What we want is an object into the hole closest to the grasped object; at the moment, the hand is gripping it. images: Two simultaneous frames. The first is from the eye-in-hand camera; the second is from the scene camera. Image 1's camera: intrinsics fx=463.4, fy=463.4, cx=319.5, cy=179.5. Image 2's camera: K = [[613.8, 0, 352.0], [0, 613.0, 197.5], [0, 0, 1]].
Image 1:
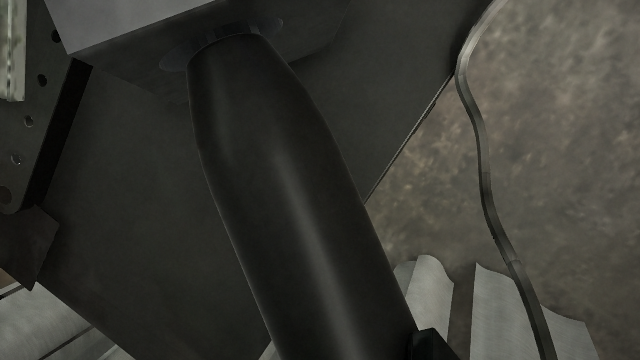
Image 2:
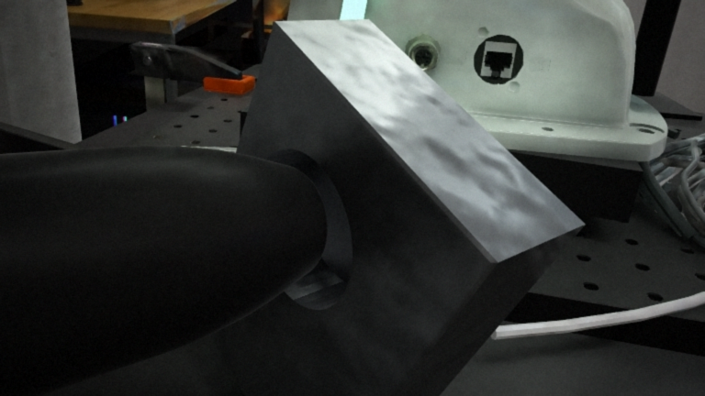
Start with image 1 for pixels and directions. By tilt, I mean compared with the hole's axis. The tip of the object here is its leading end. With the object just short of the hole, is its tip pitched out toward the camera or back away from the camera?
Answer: Back away from the camera

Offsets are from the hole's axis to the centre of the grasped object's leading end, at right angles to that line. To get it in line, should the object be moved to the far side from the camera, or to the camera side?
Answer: To the far side from the camera, 4.9 mm.
